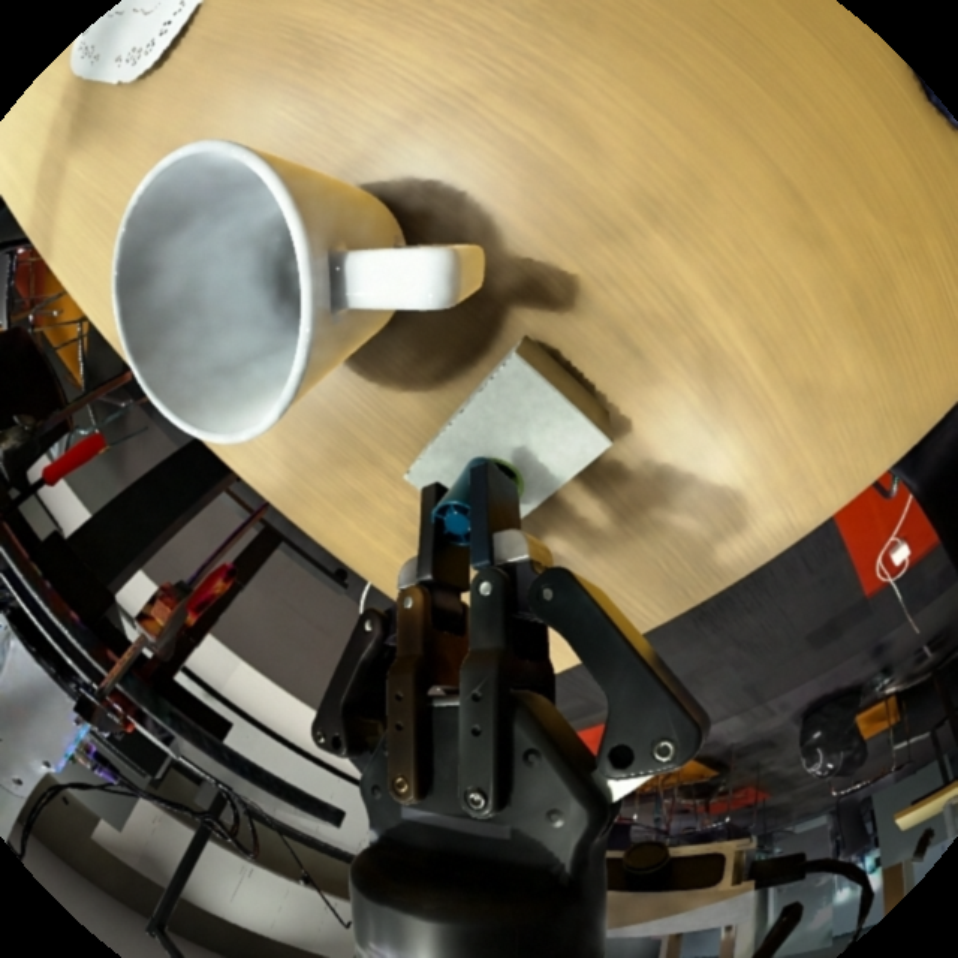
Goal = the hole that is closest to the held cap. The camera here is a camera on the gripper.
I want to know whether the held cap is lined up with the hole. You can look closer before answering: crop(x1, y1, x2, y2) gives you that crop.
crop(400, 400, 560, 560)
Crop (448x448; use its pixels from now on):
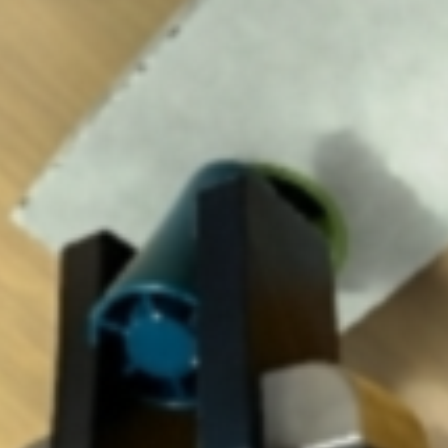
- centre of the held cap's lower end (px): (232, 201)
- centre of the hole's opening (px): (265, 236)
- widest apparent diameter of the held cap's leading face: 97 px
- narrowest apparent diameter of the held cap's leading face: 81 px
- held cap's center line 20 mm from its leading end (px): (195, 278)
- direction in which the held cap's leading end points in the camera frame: [0.24, -0.51, 0.82]
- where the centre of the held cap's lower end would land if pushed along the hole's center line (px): (235, 192)
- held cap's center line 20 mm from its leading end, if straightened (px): (198, 280)
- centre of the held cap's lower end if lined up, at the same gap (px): (262, 245)
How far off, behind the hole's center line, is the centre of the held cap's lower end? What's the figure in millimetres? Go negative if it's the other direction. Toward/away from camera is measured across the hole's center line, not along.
-5.2
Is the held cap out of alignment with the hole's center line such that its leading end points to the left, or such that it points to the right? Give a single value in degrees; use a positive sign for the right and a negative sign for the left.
1
